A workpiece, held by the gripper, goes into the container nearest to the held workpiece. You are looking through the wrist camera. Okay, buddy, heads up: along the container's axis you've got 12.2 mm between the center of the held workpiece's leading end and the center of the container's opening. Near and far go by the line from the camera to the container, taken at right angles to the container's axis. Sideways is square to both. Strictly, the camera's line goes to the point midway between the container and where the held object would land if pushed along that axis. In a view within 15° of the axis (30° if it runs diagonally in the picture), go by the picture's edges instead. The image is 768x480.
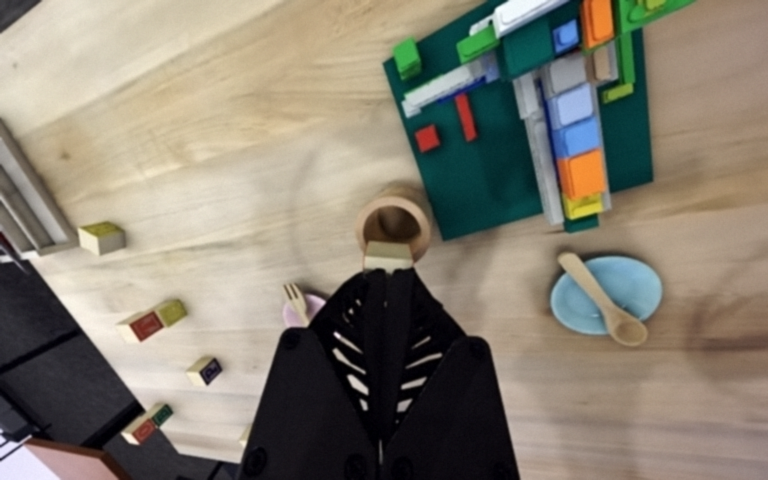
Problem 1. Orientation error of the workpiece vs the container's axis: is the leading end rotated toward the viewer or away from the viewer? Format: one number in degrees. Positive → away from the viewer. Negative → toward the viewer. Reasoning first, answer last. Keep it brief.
Leading end at (387, 261)
20 mm back along its center line: (387, 273)
If it were straight, that would be at (381, 274)
The difference has a component of 3.2 px toward the viewer
At about 1.32 px/mm, that's 3.2 / 1.32 = 2.4 mm
Its back end leans asin(2.4 / 20) = 7° that way, so its leading end points away from the viewer
=> 7
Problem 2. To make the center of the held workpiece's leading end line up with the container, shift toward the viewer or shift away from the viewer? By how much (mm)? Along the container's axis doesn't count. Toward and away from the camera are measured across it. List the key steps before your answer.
Leading end at (387, 261), container at (391, 234)
Gap along the axis ≈ 12.2 mm
Pushed straight in, it lands at (390, 254)
Its miss has a component of 17.9 px away from the viewer
Scale that way ≈ 1.19 px/mm
Offset = 17.9 / 1.19 = 15.0 mm
=> Toward, 15.0 mm
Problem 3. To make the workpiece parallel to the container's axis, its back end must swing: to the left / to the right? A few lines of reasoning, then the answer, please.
Leading end at (387, 261)
20 mm back along its center line: (387, 273)
If it were straight, that would be at (381, 274)
The difference has a component of 4.7 px to the right
At about 1.55 px/mm, that's 4.7 / 1.55 = 3.0 mm
Its back end leans asin(3.0 / 20) = 9° that way, so its leading end points to the left
=> Left
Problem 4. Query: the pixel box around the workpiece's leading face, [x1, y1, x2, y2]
[365, 240, 410, 280]
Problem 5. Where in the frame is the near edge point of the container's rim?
(404, 208)
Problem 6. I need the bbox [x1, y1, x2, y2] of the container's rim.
[363, 205, 421, 261]
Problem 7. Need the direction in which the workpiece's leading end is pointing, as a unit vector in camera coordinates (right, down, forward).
[0.02, -0.31, 0.95]
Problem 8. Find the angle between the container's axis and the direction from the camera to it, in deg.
22°
